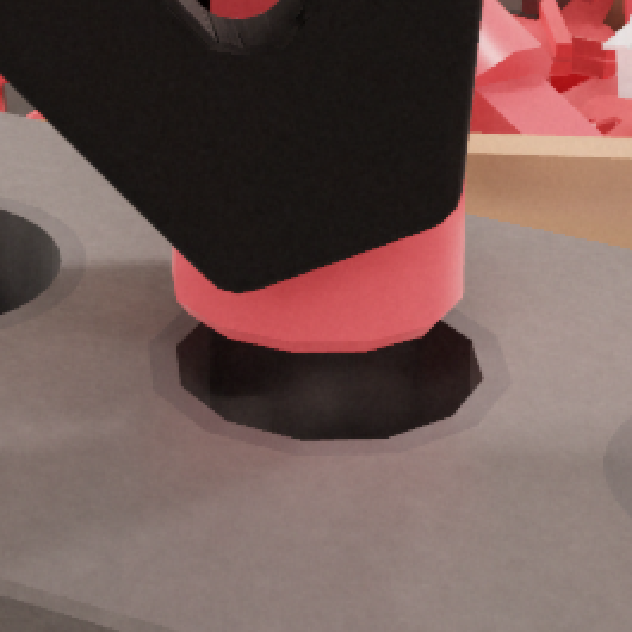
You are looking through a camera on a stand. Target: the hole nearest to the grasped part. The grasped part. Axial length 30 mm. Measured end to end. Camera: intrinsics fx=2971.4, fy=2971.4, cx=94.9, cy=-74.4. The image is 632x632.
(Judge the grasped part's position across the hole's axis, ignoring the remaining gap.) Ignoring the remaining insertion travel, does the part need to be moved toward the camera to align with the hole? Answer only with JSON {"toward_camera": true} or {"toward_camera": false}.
{"toward_camera": true}

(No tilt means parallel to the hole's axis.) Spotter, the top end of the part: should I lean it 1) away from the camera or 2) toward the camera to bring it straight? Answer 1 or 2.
2

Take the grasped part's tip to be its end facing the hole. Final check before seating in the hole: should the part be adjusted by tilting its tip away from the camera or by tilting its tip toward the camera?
It should be adjusted by tilting its tip 5° away from the camera.

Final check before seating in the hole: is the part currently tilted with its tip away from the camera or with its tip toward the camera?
It is tilted with its tip 5° toward the camera.

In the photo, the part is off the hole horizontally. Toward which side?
The left side
